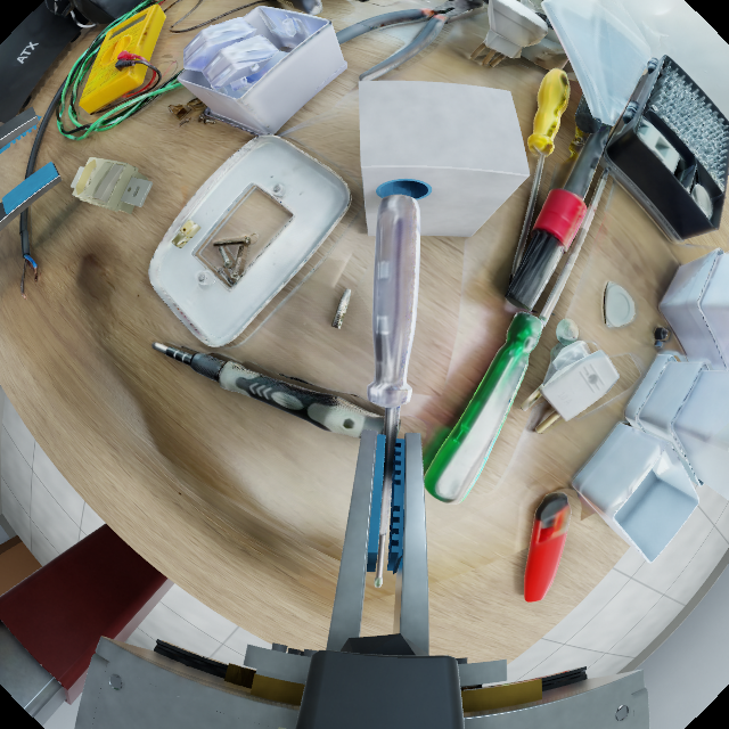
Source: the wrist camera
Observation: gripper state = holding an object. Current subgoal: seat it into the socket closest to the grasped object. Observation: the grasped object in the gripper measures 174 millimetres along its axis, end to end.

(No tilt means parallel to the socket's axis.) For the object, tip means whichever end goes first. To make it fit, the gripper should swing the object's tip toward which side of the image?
Left
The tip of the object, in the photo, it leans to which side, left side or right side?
right
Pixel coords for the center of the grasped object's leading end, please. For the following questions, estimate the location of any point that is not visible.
(399, 199)
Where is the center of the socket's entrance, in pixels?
(404, 191)
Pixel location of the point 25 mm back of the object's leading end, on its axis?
(397, 258)
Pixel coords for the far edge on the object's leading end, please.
(399, 205)
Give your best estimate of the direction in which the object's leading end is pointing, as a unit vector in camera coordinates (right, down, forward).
[0.05, -0.99, -0.09]
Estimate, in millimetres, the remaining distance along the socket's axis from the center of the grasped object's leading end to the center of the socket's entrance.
3.6 mm
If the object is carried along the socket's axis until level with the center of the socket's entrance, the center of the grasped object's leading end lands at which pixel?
(398, 191)
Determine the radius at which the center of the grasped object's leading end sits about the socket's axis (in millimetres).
2.1
